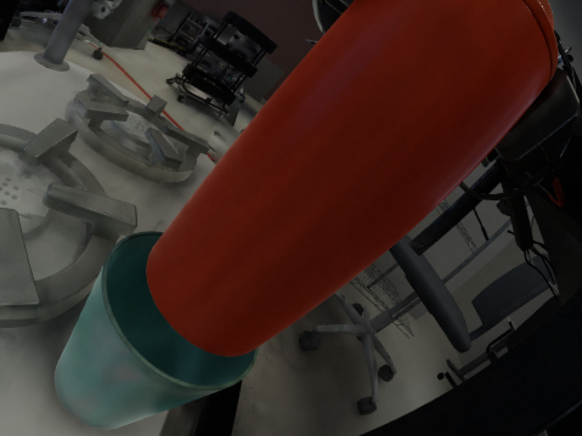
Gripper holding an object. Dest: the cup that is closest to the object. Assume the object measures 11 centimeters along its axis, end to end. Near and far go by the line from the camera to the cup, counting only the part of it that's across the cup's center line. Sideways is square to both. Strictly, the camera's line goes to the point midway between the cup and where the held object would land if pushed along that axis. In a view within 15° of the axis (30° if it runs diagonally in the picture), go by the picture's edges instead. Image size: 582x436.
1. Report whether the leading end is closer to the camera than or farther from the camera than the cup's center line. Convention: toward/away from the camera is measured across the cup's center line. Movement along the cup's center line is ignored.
closer

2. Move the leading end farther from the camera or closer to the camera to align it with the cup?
farther

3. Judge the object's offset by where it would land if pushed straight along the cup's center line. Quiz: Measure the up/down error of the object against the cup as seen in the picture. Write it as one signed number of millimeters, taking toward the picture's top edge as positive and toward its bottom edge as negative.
-2 mm

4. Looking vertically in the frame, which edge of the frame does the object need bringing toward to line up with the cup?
The top edge
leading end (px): (209, 292)
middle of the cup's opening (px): (189, 301)
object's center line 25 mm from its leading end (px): (281, 223)
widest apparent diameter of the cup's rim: 176 px
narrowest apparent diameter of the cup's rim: 118 px
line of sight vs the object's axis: 52°
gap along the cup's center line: 7 mm
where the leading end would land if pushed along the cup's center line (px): (192, 308)
